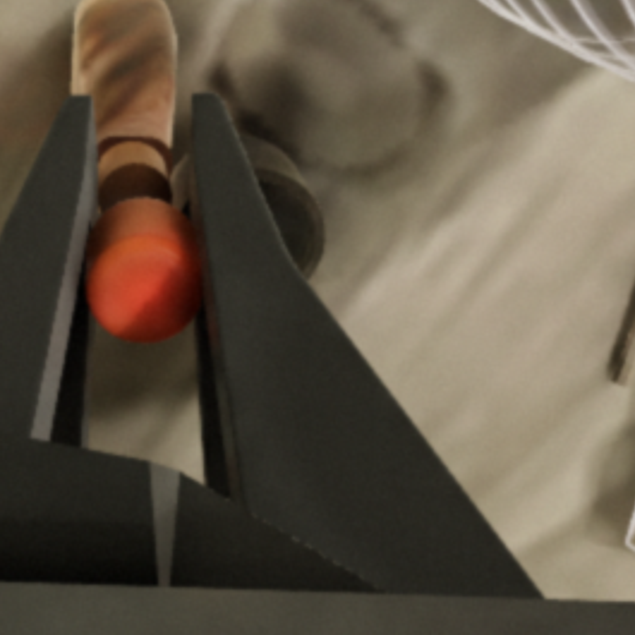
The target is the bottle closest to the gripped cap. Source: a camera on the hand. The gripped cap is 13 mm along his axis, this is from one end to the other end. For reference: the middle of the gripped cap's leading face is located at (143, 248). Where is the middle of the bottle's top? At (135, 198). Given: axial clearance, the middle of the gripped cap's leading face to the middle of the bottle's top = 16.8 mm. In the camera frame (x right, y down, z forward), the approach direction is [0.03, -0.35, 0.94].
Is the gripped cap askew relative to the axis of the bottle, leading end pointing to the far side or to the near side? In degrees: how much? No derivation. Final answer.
2° to the far side

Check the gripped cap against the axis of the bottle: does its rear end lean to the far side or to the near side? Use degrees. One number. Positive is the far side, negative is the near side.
-2
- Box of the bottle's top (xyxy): [97, 162, 172, 232]
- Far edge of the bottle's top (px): (140, 232)
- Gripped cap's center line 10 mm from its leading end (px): (143, 281)
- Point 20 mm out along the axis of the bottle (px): (145, 259)
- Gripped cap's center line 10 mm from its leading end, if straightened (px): (149, 284)
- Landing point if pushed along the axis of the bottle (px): (134, 198)
